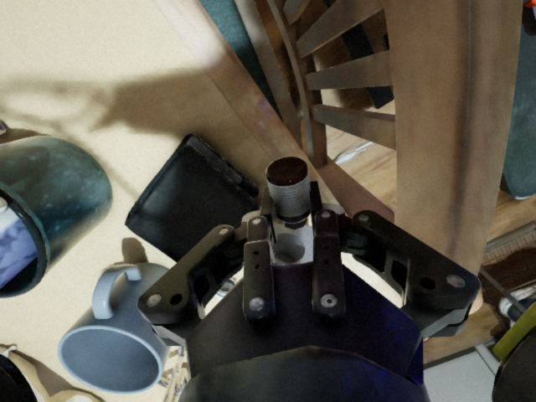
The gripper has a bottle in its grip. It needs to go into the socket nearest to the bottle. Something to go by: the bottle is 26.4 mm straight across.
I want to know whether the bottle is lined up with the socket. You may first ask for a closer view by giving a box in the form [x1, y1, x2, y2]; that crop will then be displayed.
[220, 140, 370, 290]
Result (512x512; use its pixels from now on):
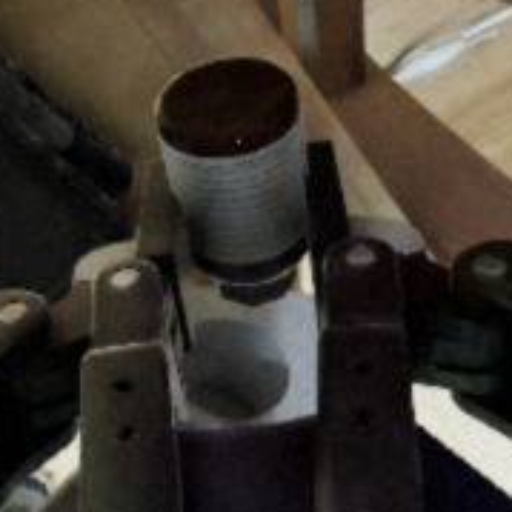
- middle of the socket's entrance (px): (229, 366)
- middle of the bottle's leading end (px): (254, 275)
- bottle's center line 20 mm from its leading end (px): (243, 205)
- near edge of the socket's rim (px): (215, 416)
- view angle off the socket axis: 37°
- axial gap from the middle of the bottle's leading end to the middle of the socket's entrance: 33 mm
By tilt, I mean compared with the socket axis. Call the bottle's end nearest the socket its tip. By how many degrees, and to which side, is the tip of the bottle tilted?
17° to the right
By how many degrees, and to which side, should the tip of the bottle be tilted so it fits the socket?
17° to the left
